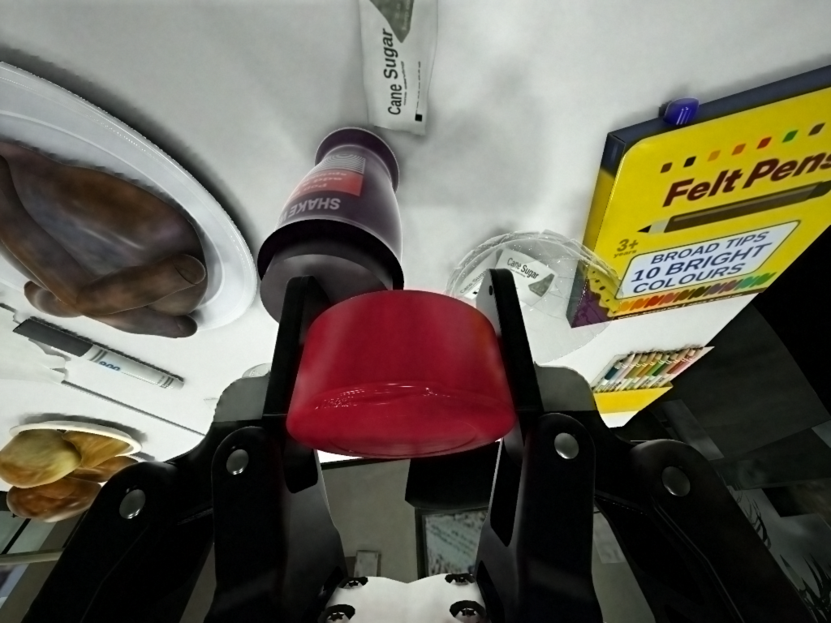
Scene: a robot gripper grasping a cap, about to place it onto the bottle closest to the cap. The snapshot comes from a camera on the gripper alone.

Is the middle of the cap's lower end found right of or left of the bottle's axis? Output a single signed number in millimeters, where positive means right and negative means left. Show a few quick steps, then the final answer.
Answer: Leading end at [402, 351], bottle at [329, 306]
Gap along the axis ≈ 21.8 mm
Pushed straight on, it lands at [401, 295]
Its miss has a component of 70.8 px right
Scale that way ≈ 3.09 px/mm
Offset = 70.8 / 3.09 = 22.9 mm
Final answer: +22.9

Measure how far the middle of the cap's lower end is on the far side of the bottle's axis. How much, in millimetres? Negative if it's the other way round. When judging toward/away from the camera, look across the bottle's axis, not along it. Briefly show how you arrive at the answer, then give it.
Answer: Leading end at [402, 351], bottle at [329, 306]
Gap along the axis ≈ 21.8 mm
Pushed straight on, it lands at [401, 295]
Its miss has a component of 18.6 px toward the camera
Scale that way ≈ 2.1 px/mm
Offset = 18.6 / 2.1 = 8.9 mm
Final answer: -8.9

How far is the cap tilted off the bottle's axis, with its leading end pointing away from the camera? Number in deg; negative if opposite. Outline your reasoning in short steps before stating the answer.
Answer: If it were straight, the cap would be seen about 57° from end-on
It's seen about 59° from end-on
Its tail end leans 59 - 57 = 2° away from the camera, so its leading end points toward the camera
Final answer: -2

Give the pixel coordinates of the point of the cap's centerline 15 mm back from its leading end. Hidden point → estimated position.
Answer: [403, 406]

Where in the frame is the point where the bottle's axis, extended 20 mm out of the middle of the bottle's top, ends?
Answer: [317, 357]

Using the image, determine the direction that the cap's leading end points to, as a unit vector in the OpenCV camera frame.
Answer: [-0.04, -0.78, 0.63]

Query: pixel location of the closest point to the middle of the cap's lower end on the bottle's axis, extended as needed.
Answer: [316, 363]
